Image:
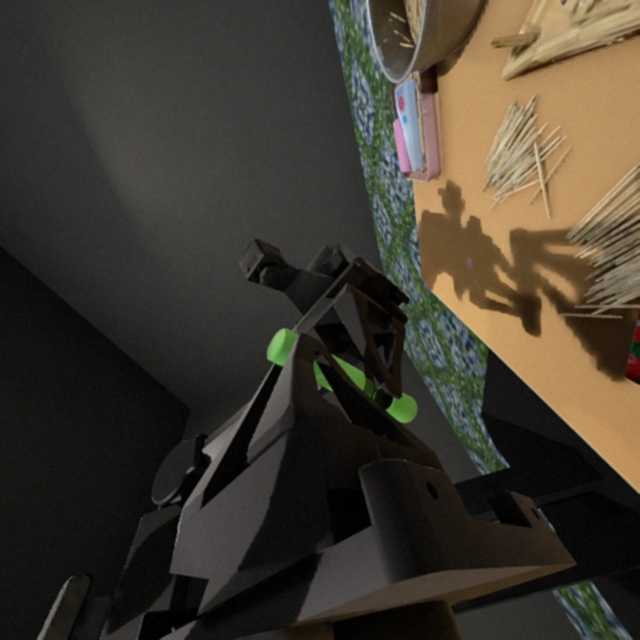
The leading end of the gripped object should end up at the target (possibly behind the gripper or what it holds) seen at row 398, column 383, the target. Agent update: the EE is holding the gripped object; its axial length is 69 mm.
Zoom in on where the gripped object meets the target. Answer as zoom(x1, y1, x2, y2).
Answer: zoom(300, 330, 410, 440)
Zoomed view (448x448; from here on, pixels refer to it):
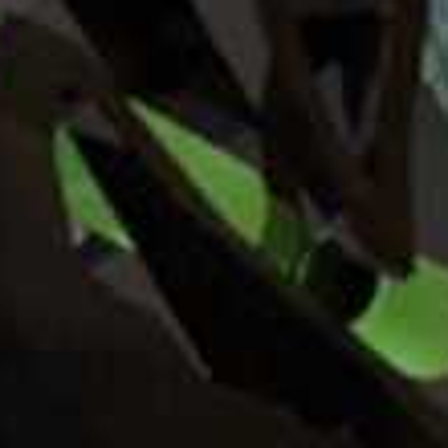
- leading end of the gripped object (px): (267, 247)
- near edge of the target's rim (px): (376, 296)
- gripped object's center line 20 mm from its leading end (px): (174, 198)
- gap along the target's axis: 17.1 mm
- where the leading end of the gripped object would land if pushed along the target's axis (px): (338, 281)
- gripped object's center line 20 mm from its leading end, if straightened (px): (175, 203)
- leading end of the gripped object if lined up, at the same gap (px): (269, 245)
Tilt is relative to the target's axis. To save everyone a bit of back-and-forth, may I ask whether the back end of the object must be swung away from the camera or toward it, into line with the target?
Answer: Toward
